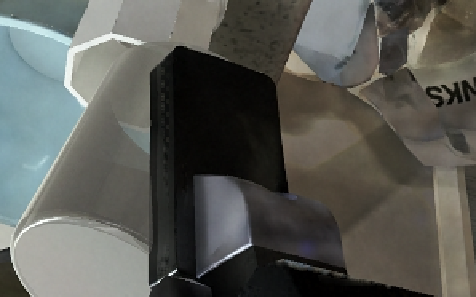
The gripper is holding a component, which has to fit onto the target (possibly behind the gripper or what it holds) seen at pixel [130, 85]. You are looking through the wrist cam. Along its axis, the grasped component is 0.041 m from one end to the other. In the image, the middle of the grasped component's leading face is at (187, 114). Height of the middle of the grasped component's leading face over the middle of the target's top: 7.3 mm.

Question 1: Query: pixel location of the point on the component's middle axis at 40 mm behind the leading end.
(105, 287)

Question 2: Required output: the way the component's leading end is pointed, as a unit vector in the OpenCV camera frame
[0.34, -0.53, 0.78]

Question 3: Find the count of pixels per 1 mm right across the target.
4.7

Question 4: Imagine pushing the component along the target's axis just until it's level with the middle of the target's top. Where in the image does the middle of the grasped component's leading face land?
(194, 86)

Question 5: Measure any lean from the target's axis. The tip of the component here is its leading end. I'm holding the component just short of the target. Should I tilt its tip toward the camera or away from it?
Toward the camera.

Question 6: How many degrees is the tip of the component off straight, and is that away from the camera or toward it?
3.3°, away from the camera

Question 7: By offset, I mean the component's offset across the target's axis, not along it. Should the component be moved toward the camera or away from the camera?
away from the camera
